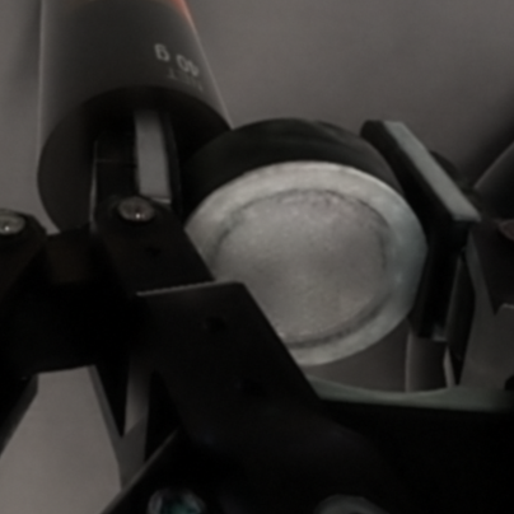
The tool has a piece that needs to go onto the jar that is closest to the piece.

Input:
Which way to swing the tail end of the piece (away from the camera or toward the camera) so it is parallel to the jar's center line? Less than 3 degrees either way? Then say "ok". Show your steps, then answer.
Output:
If it were straight, the piece would be seen about 40° from end-on
It's seen about 41° from end-on
Its tail end leans 41 - 40 = 1° away from the camera, so its leading end points toward the camera
Answer: ok
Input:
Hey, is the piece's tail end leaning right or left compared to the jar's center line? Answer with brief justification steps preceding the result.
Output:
Leading end at [280, 218]
10 mm back along its center line: [293, 259]
If it were straight, that would be at [296, 257]
The difference has a component of 3.1 px left
At about 6.28 px/mm, that's 3.1 / 6.28 = 0.5 mm
Its tail end leans asin(0.5 / 10) = 3° that way, so its leading end points right
Answer: left
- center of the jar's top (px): [140, 177]
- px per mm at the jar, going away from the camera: 4.4
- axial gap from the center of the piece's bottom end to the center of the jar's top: 18.5 mm
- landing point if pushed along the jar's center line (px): [255, 157]
